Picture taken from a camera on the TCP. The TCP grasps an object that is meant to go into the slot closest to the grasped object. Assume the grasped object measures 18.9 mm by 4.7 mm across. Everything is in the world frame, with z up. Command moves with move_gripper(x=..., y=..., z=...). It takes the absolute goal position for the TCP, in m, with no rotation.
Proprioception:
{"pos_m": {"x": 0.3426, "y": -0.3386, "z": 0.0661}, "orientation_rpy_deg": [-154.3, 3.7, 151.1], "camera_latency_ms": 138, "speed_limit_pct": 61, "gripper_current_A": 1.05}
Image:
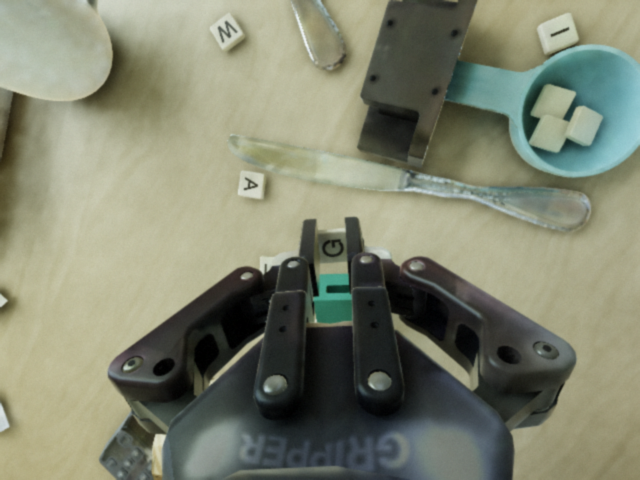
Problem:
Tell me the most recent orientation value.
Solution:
[-154.3, 3.7, 151.1]
